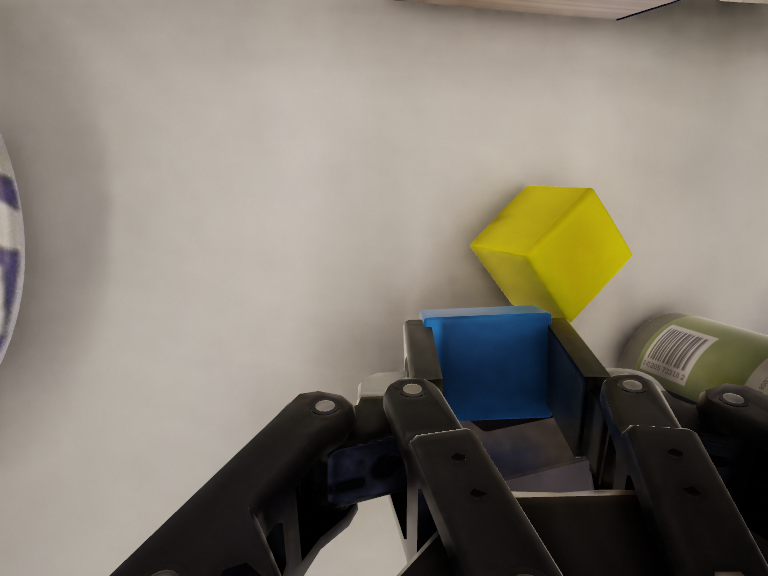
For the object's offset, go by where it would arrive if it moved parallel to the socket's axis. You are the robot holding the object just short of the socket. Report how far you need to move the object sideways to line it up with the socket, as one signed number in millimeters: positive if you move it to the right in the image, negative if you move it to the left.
+11.0 mm
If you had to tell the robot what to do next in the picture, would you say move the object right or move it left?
I'd say move it right.
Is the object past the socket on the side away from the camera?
No
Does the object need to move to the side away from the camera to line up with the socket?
Yes
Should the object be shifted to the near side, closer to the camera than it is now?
No
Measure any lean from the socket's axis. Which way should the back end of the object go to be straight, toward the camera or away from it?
Toward the camera, by 4°.
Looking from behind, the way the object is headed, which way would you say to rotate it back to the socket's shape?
Counterclockwise.
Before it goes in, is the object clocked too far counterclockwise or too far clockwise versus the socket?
clockwise
